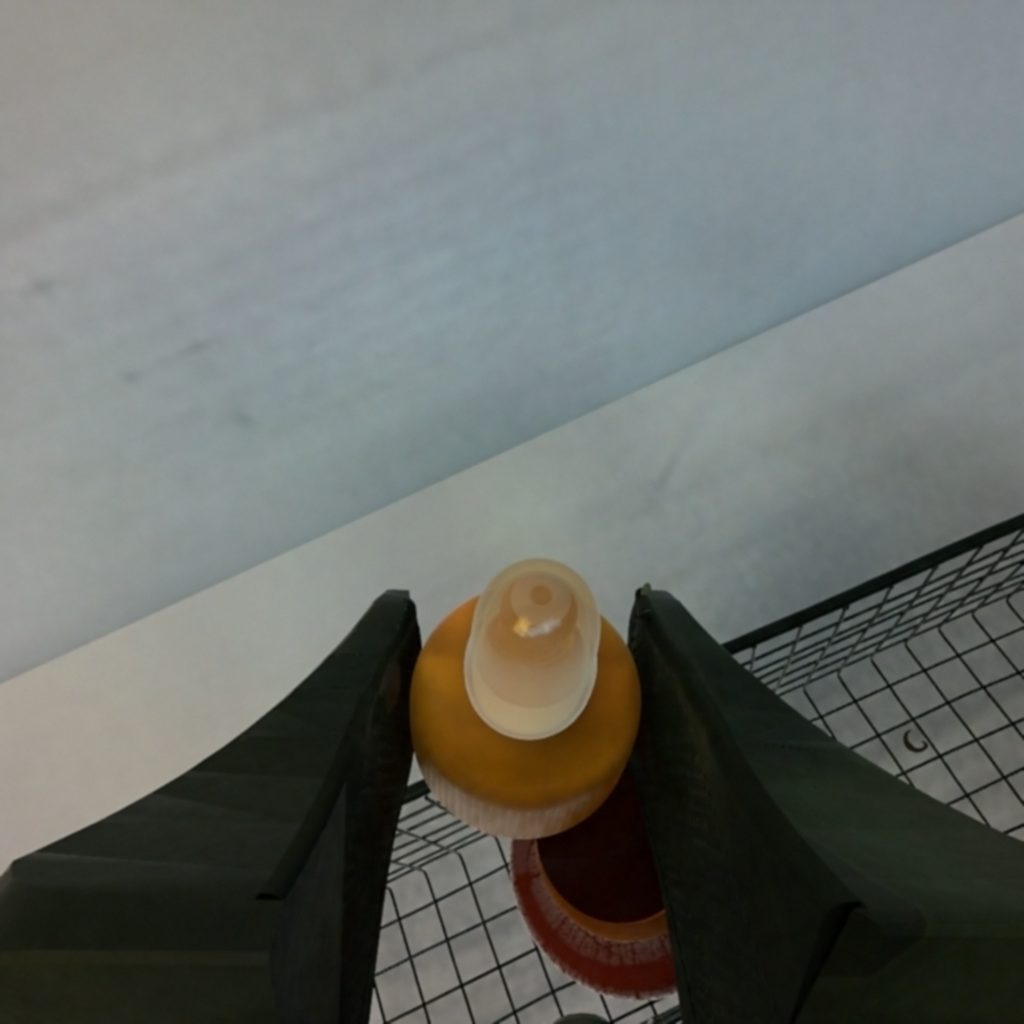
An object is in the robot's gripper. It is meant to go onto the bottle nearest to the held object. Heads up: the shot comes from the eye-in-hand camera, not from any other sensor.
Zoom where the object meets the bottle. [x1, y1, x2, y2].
[250, 494, 780, 1024]
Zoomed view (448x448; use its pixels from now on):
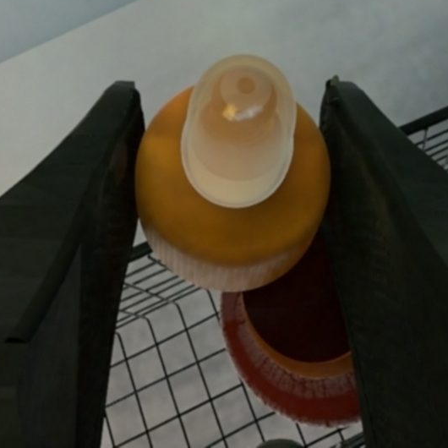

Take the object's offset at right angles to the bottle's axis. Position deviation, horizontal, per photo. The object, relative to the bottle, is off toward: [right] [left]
Left

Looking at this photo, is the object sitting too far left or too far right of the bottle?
It's sitting too far left.

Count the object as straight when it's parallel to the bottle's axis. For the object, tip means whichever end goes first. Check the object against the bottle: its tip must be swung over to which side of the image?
Right

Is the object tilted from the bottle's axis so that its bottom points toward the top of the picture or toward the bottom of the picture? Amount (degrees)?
down, 1.4°

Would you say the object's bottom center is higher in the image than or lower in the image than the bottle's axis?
higher
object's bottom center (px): [229, 193]
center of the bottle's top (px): [308, 284]
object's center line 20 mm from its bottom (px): [232, 155]
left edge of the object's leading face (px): [137, 192]
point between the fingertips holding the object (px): [229, 121]
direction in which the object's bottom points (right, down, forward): [-0.02, 0.52, 0.85]
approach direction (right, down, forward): [0.19, 0.49, 0.85]
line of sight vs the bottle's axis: 7.6°
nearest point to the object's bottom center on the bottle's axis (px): [303, 275]
